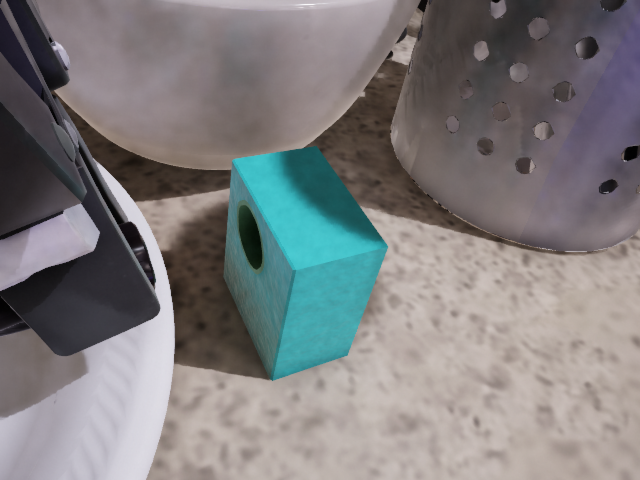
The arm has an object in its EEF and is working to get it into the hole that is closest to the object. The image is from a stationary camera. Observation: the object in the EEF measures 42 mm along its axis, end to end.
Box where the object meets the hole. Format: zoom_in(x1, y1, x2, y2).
zoom_in(110, 110, 380, 380)
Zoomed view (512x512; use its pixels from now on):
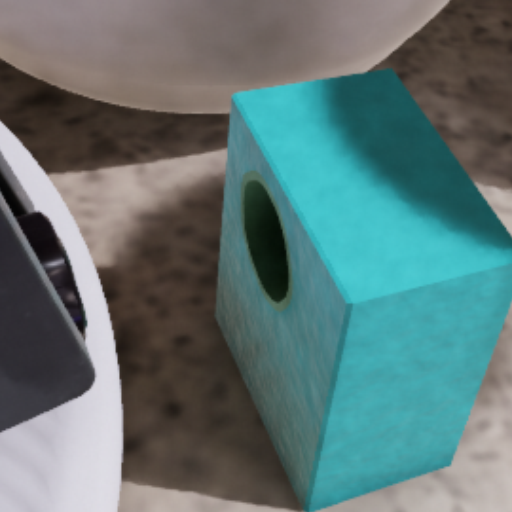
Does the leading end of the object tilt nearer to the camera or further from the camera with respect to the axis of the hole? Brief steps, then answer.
If it were straight, the object would be seen about 82° from end-on
It's seen about 86° from end-on
Its rear end leans 86 - 82 = 4° further from the camera, so its leading end points nearer to the camera
=> nearer
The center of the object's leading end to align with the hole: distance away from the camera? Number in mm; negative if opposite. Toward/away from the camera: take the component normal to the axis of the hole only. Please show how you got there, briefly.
Leading end at (71, 276), hole at (264, 241)
Gap along the axis ≈ 27.9 mm
Pushed straight in, it lands at (295, 228)
Its miss has a component of 32.8 px nearer to the camera
Scale that way ≈ 2.41 px/mm
Offset = 32.8 / 2.41 = 13.6 mm
=> 13.6
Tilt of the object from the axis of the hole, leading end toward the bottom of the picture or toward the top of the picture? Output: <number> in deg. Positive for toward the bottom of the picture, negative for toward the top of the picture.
-3
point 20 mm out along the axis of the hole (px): (120, 272)
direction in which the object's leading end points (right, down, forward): [0.90, -0.26, 0.35]
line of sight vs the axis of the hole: 72 deg
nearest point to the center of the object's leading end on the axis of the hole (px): (58, 286)
